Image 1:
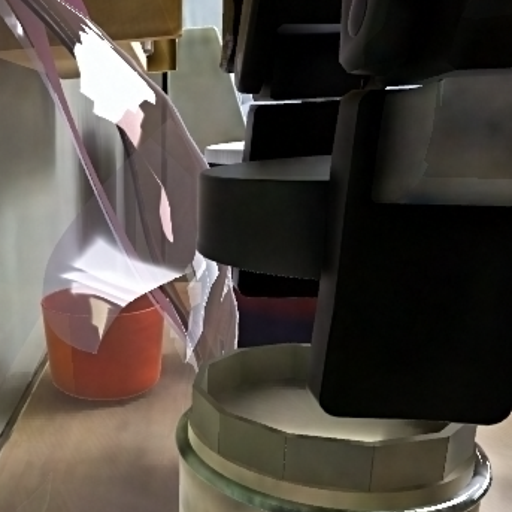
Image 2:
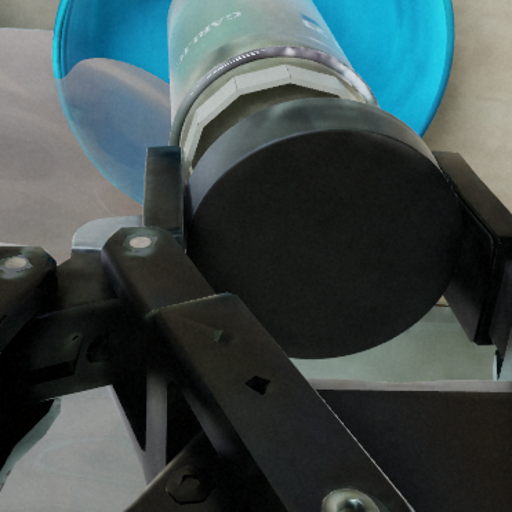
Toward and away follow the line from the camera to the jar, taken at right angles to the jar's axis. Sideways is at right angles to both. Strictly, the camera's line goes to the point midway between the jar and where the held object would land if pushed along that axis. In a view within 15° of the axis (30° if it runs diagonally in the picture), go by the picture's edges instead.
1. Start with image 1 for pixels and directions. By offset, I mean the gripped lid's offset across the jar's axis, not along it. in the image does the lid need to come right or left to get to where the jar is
left
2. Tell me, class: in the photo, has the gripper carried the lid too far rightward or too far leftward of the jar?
It has carried it too far rightward.
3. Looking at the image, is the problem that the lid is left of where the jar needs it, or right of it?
It's right of it.
